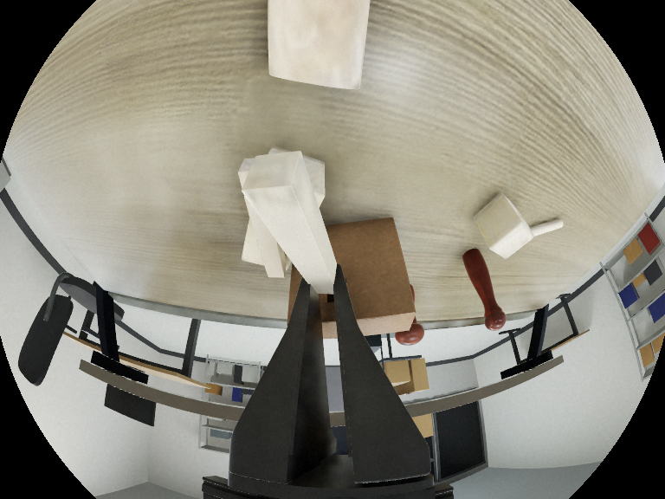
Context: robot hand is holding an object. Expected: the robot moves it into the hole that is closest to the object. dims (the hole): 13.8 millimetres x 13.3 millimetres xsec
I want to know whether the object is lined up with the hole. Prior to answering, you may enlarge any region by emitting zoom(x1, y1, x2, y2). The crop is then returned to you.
zoom(300, 210, 460, 370)
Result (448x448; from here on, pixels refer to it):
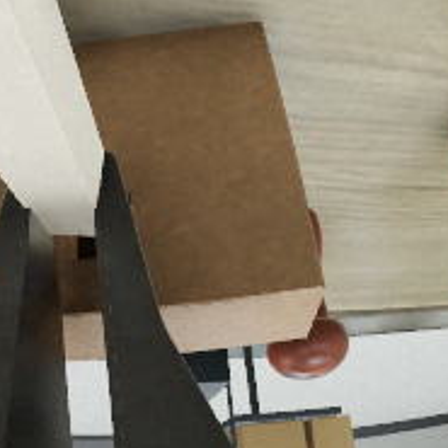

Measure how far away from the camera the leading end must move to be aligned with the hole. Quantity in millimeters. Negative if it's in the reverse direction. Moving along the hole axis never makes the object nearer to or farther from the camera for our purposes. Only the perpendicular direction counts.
7.0

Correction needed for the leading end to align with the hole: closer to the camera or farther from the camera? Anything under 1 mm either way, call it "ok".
Farther

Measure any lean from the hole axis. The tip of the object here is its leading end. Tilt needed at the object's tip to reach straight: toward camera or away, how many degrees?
Toward, 12°

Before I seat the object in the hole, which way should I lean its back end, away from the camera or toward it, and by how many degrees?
Away from the camera, by 12 degrees.

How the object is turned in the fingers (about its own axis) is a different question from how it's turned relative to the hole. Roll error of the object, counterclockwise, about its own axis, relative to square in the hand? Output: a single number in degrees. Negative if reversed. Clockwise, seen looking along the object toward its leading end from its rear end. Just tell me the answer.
-8
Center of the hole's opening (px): (96, 226)
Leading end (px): (78, 206)
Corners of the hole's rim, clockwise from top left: (60, 199), (130, 192), (134, 254), (60, 260)
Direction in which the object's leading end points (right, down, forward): [0.14, 0.44, 0.89]
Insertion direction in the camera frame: [0.16, 0.61, 0.77]
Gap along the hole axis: 20.0 mm
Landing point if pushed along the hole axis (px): (98, 260)
